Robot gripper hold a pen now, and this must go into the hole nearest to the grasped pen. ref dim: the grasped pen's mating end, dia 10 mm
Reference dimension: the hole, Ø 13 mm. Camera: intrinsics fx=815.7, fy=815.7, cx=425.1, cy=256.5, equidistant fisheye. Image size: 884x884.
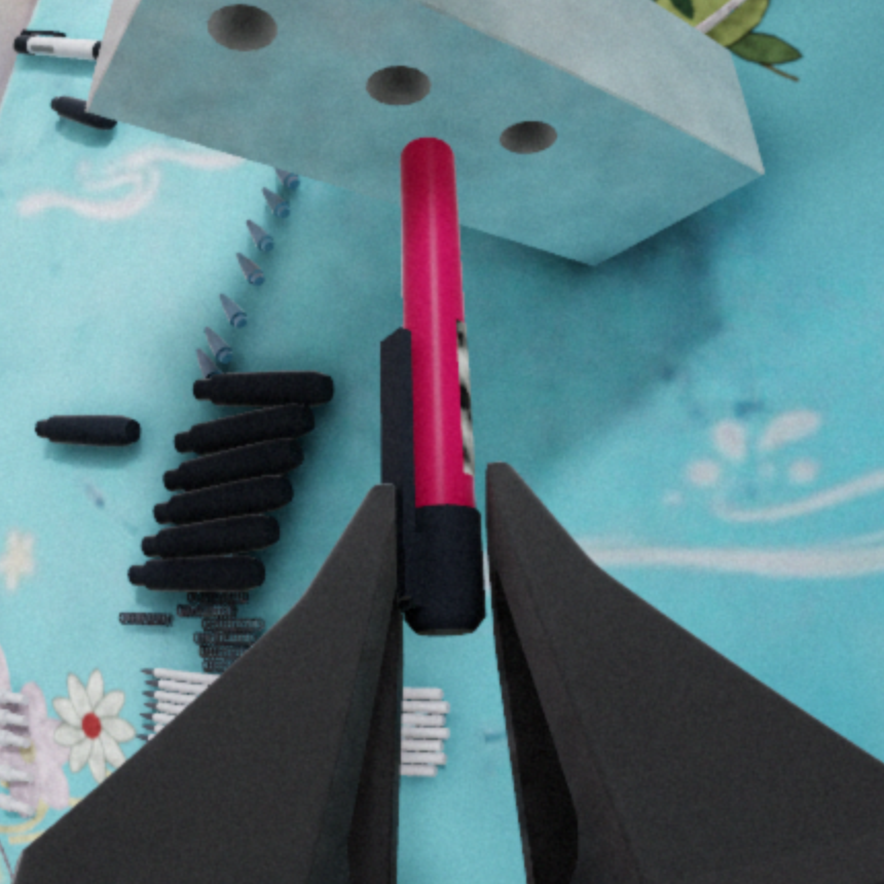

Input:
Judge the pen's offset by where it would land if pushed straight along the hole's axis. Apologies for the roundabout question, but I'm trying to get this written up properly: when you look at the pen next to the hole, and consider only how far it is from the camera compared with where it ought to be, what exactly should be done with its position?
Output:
Move it farther from the camera

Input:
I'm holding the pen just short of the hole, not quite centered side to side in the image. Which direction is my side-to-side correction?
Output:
Leftward.

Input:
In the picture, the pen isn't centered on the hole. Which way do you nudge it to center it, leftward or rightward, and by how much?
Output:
Leftward, 5.1 mm

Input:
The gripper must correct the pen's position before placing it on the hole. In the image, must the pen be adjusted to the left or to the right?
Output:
To the left

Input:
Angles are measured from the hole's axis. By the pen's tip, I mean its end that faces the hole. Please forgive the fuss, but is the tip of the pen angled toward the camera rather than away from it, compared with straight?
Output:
No

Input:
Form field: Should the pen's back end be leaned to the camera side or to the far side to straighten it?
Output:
The back end should be leaned 8° to the far side.
